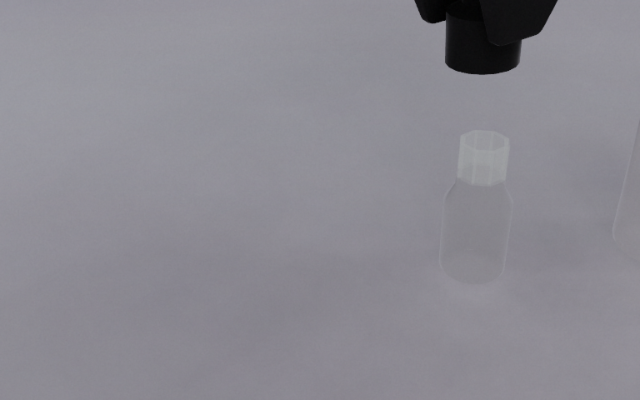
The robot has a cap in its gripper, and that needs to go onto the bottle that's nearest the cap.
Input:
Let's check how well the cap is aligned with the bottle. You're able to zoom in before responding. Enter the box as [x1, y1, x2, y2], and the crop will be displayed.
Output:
[340, 0, 590, 250]
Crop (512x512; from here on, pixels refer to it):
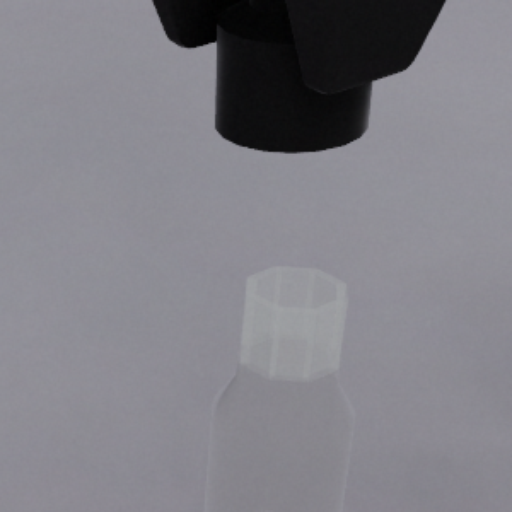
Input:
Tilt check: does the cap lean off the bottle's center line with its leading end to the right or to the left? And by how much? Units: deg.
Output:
2 degrees right
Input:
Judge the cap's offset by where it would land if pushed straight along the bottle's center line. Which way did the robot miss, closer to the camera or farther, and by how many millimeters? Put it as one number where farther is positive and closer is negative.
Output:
-4.1 mm
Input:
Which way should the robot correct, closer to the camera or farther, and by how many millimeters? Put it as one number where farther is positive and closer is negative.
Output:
+4.1 mm
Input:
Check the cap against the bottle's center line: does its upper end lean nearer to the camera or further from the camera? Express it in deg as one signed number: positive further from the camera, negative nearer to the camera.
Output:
-3
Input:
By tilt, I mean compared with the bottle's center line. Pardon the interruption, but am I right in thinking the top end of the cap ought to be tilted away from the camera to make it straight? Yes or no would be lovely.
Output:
Yes
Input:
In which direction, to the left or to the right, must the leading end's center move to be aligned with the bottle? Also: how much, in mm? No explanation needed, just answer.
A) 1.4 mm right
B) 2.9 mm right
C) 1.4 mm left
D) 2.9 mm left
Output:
B
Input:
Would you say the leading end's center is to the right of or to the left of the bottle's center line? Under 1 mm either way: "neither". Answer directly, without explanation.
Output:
Left
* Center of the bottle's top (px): x=297, y=288
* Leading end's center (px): x=290, y=124
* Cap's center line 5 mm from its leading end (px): x=293, y=84
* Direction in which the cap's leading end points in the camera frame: [0.08, 0.82, 0.56]
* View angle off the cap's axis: 67 degrees
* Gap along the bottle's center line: 24.4 mm
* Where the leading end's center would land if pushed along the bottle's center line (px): x=273, y=301
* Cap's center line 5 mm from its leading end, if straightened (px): x=294, y=84
